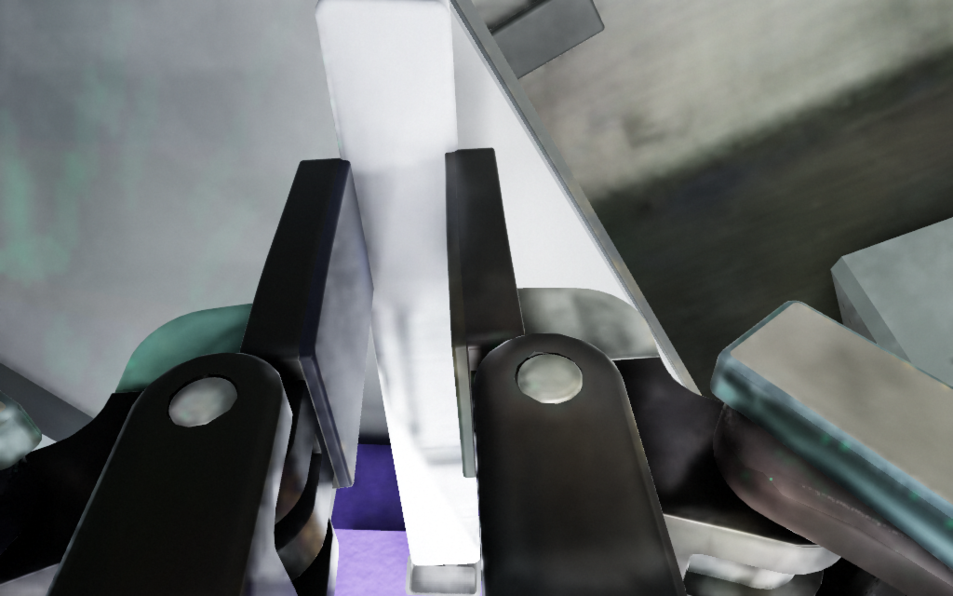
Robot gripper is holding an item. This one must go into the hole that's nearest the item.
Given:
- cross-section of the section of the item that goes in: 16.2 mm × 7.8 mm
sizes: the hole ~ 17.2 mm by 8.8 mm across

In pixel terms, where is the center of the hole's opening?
[443, 575]

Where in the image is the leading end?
[447, 551]

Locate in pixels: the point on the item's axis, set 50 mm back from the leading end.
[432, 412]

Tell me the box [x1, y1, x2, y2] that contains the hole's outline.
[409, 556, 477, 594]

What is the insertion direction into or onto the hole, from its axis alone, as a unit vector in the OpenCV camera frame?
[-0.05, 0.56, 0.83]

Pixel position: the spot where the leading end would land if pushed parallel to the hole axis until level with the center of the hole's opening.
[446, 566]

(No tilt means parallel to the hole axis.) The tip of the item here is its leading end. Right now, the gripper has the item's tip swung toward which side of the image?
Right

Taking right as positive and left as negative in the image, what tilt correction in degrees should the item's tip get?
-4°

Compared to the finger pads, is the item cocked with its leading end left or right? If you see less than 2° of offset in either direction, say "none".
none

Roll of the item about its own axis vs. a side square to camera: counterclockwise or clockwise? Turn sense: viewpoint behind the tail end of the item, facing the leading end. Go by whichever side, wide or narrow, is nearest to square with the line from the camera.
Clockwise

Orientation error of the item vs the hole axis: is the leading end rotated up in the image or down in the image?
Down

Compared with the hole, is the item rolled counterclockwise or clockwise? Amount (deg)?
Counterclockwise, 5°

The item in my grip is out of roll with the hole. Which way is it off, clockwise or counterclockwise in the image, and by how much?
Counterclockwise, by 5°.

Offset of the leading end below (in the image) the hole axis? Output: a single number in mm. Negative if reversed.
-2

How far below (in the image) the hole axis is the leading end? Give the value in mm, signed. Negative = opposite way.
-2
